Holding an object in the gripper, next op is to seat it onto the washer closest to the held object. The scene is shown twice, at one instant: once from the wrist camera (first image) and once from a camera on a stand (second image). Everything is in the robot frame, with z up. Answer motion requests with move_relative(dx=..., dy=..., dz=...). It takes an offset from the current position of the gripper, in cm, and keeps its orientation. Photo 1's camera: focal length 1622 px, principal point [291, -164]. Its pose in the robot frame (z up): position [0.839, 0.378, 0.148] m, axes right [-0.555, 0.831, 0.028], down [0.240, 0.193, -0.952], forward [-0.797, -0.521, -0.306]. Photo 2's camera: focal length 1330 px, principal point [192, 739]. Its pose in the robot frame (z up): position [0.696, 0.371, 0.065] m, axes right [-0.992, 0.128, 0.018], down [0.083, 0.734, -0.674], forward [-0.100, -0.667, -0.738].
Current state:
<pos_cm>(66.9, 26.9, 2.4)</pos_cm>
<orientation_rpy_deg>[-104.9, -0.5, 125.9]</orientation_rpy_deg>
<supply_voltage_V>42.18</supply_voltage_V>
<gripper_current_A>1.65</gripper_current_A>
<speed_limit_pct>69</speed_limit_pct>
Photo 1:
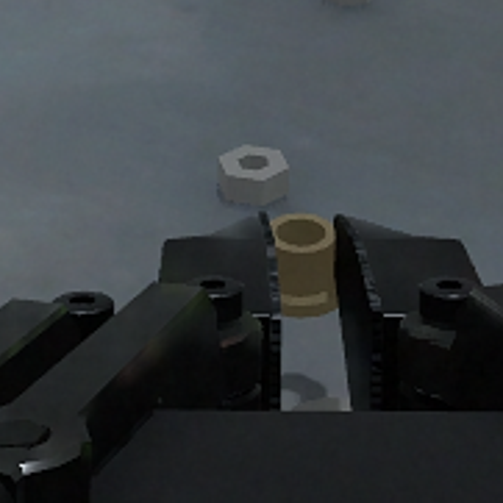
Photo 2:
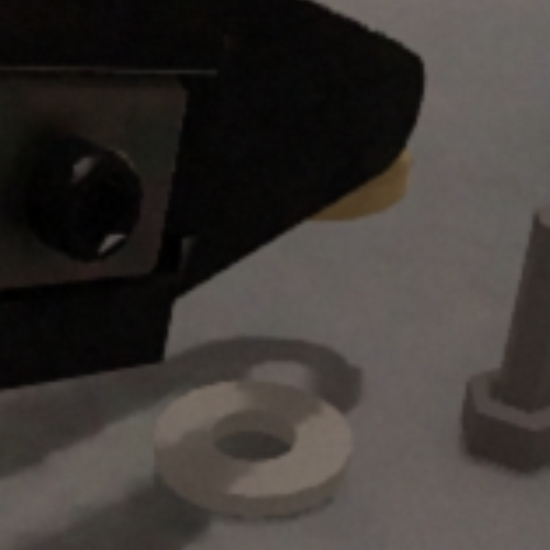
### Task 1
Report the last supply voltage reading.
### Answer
42.18 V
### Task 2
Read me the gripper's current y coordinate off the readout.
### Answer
26.9
